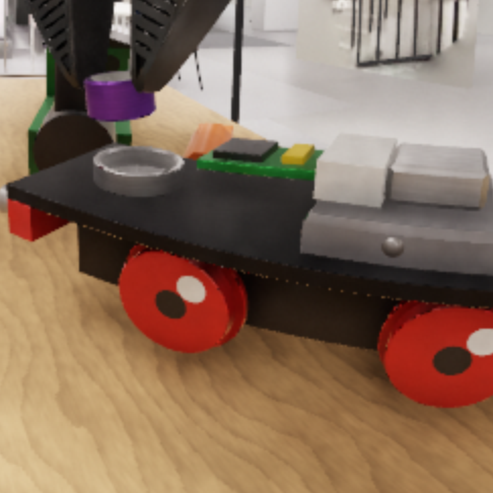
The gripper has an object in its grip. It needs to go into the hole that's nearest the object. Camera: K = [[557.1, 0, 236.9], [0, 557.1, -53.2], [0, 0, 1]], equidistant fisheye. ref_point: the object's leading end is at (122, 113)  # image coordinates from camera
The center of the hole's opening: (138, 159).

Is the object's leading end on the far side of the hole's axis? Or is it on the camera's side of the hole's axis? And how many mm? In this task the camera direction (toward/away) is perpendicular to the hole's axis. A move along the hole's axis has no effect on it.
far side, 5.4 mm
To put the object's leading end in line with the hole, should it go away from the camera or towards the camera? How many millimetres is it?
towards, 5.4 mm
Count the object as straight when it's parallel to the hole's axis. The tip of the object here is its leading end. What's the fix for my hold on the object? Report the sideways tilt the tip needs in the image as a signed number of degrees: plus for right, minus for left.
-6.7°
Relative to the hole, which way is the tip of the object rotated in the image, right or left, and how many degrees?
Right, 6.7 degrees
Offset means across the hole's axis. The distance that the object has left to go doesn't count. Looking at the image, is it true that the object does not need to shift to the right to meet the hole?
No
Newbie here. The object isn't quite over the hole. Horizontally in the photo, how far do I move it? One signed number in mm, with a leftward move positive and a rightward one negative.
-4.4 mm
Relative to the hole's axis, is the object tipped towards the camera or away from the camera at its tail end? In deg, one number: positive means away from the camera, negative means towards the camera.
+1.3
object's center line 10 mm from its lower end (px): (118, 76)
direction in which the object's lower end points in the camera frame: [0.08, 1.00, -0.05]
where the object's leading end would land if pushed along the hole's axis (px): (121, 152)
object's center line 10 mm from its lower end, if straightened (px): (122, 76)
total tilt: 6.8°
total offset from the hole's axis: 7.0 mm
